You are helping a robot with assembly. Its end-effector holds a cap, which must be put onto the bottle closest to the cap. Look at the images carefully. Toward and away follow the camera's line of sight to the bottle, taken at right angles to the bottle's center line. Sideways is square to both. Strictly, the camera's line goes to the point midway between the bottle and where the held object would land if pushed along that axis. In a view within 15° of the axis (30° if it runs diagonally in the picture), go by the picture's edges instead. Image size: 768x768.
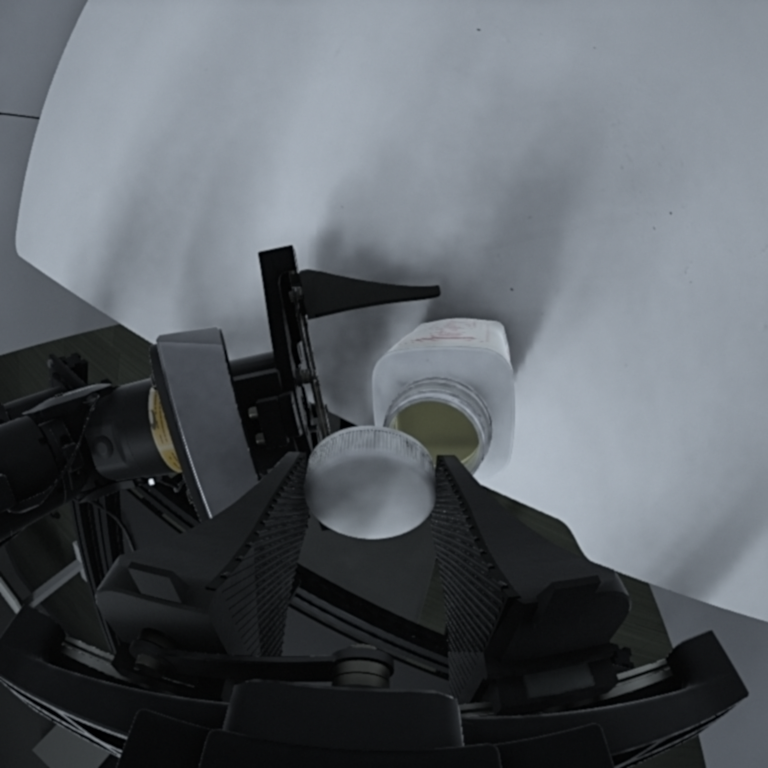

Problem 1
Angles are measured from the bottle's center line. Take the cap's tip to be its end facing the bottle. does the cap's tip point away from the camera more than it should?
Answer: no
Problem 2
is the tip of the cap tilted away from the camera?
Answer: no
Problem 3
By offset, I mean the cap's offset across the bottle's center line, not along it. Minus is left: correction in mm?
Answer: 13 mm
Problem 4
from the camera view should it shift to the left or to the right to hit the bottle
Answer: to the right
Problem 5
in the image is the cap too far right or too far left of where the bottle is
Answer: too far left
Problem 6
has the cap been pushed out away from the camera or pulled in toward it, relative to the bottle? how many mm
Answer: pushed out away from the camera, 10 mm
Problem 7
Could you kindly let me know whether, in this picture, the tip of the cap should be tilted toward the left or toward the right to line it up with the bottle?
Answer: The tip should be tilted toward the right.
